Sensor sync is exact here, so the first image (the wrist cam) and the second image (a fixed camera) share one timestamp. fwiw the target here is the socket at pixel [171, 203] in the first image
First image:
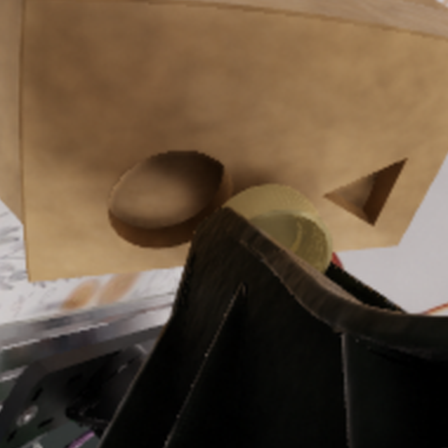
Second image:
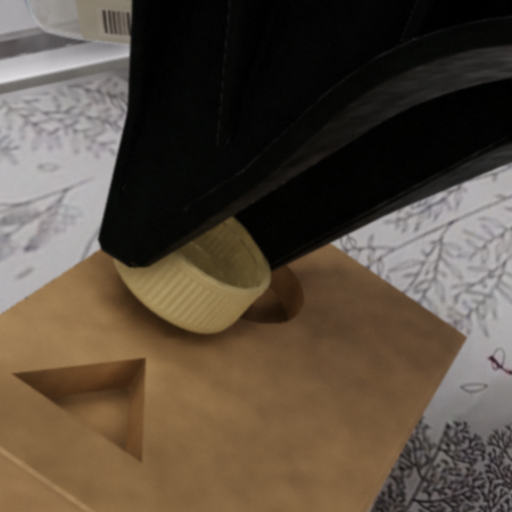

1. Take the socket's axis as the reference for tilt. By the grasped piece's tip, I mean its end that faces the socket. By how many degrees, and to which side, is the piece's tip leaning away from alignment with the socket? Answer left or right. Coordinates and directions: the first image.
2 degrees, right

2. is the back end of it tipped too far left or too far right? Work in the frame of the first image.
left

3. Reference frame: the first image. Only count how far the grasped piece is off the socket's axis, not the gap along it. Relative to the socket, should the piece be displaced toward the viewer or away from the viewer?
Toward the viewer

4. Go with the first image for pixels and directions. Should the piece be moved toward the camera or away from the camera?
toward the camera

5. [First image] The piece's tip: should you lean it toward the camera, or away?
toward
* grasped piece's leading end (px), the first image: (262, 230)
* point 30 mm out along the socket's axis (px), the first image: (204, 295)
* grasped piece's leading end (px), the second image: (171, 282)
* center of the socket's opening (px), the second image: (240, 274)
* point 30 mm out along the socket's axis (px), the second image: (300, 173)
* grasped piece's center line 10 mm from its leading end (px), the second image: (200, 250)
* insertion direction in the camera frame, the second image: [-0.52, 0.76, 0.39]
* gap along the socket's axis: 4.9 mm
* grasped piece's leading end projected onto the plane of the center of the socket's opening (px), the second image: (162, 300)
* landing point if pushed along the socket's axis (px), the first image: (255, 217)

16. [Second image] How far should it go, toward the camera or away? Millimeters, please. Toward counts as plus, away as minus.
-22.9 mm

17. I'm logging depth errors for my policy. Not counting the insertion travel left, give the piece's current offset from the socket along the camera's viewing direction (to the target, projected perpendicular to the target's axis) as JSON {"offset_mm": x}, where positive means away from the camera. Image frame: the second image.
{"offset_mm": -22.9}
